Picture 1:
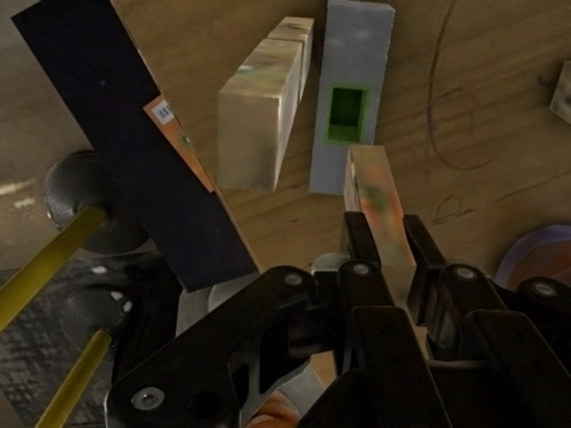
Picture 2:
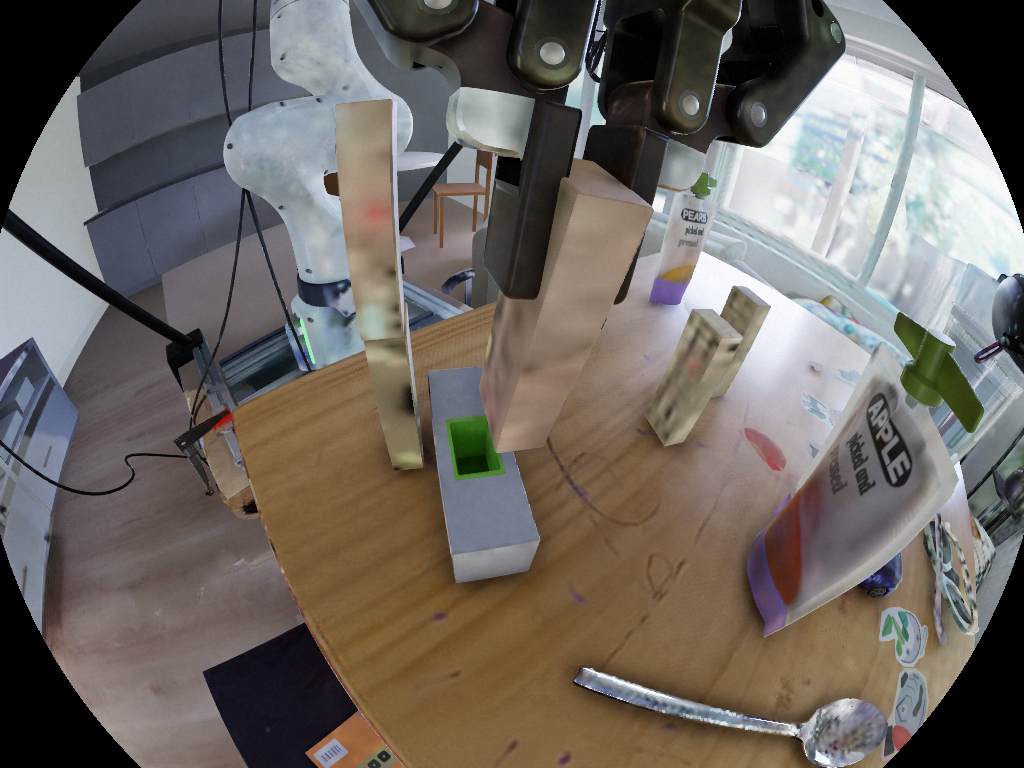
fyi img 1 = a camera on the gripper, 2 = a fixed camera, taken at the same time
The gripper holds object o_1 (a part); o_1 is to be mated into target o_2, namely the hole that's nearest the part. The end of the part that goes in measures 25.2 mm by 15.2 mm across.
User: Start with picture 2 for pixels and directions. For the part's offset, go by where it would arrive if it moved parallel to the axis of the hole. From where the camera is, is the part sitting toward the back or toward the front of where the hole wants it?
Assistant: front

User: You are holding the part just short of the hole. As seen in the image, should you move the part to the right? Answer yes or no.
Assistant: No

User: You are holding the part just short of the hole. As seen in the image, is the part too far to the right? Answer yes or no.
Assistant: Yes

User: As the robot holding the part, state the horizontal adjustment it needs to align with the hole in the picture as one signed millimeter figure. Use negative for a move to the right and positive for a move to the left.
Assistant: +12 mm

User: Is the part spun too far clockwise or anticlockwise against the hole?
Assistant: anticlockwise

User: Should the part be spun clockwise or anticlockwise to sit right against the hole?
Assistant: clockwise

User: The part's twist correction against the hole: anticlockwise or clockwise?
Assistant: The twist correction is clockwise.

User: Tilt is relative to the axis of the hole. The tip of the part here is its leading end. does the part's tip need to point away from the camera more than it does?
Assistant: no

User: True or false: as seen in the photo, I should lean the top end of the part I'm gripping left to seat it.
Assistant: True

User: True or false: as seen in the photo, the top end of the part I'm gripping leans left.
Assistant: False

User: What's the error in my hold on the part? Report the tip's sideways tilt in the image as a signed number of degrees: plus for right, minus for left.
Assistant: -6°
